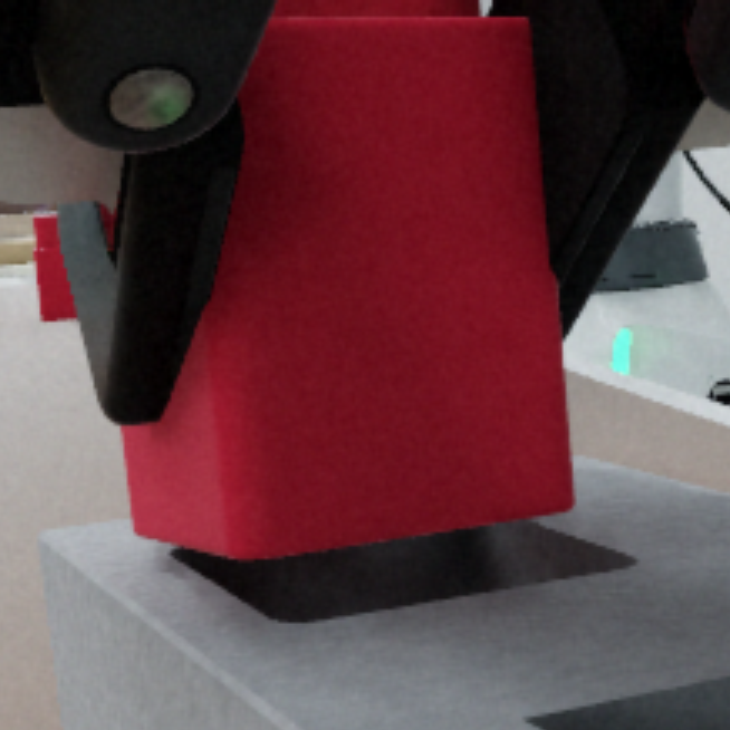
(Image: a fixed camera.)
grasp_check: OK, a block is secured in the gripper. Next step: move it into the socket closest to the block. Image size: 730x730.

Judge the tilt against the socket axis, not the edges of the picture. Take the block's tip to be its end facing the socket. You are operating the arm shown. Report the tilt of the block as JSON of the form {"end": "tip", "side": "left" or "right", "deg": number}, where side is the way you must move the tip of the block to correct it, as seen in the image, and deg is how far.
{"end": "tip", "side": "left", "deg": 2}

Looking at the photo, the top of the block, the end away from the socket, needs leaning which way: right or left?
right

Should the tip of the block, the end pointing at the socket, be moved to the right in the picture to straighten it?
No

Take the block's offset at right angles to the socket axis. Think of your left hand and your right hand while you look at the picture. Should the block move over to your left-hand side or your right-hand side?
It should move over to the right-hand side.

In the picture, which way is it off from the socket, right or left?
left

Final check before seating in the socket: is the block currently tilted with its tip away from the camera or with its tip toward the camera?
It is tilted with its tip 5° toward the camera.

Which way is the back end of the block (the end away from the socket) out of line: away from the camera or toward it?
Away from the camera

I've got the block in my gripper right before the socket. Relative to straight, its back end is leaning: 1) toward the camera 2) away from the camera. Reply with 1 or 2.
2
